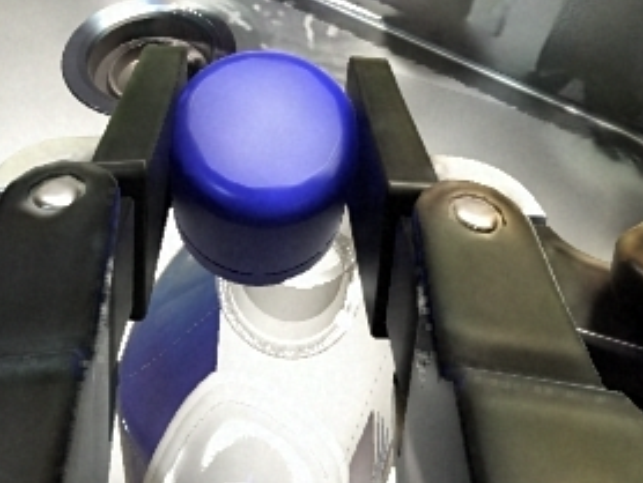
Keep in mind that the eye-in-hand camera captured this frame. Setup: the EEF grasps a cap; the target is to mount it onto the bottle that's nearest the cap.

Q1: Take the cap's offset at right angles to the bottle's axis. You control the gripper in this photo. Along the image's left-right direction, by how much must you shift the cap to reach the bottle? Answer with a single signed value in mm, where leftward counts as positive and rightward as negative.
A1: -8 mm
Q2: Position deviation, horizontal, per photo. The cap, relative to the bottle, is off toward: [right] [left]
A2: Left
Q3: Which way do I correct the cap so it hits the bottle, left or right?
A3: right
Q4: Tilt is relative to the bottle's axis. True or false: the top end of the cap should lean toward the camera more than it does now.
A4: False
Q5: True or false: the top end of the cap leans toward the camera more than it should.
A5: True
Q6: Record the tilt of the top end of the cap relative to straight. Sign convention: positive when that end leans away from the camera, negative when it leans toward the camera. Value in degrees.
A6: -4.4°
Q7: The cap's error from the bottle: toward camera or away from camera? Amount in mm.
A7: Toward camera, 5 mm.
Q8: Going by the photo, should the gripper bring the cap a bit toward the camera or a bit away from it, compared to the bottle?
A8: A bit away from the camera, 5 mm.
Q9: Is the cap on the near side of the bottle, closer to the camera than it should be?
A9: Yes
